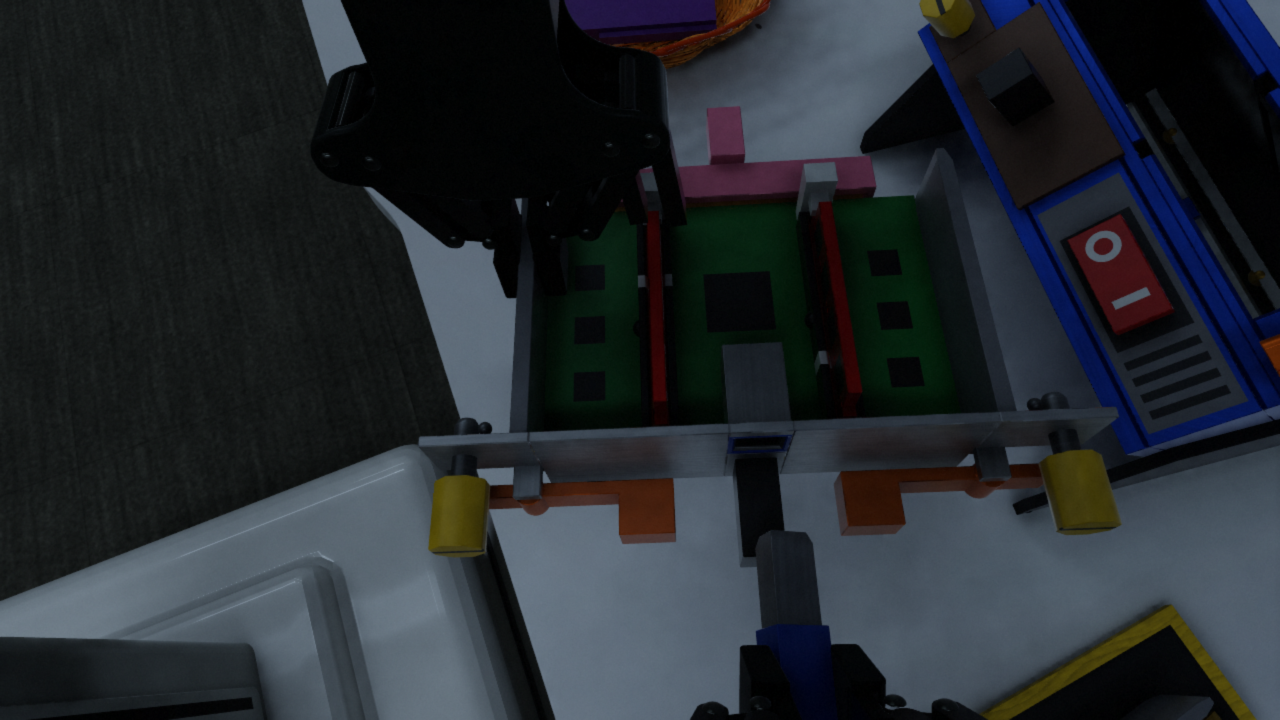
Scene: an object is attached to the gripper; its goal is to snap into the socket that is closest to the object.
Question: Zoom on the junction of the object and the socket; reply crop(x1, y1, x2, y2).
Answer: crop(550, 280, 990, 720)
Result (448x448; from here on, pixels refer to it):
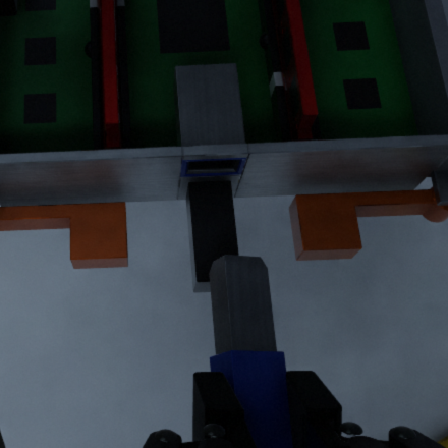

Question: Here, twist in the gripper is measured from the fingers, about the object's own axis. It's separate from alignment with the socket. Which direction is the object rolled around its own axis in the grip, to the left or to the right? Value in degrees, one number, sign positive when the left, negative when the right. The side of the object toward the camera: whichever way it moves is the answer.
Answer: -15.6

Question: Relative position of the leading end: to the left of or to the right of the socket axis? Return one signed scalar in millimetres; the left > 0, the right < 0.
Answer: -3.9

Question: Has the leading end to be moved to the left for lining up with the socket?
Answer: yes

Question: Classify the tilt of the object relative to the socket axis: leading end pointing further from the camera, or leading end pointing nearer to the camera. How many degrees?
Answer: further, 0.5°

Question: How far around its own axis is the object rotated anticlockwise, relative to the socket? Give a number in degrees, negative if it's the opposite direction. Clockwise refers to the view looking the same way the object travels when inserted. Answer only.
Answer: -20.7

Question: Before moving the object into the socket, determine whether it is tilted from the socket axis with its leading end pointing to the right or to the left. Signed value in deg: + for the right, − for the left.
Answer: 0.1

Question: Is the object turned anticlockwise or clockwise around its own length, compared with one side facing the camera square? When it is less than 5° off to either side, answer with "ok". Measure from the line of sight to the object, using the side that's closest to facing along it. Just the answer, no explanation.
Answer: clockwise

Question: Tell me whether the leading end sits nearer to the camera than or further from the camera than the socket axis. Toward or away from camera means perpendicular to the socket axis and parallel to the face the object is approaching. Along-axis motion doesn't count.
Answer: nearer

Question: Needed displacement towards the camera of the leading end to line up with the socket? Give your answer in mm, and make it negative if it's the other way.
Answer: -2.0

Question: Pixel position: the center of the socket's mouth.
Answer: (213, 167)

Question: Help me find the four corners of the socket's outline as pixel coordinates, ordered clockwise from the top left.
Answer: (189, 162), (239, 160), (235, 173), (187, 174)

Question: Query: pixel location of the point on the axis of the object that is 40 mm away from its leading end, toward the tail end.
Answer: (253, 431)

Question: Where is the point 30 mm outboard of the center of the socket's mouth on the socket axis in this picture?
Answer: (223, 280)

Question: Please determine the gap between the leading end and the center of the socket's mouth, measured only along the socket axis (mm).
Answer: 25.3 mm

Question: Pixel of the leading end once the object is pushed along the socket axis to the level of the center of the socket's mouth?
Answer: (227, 164)
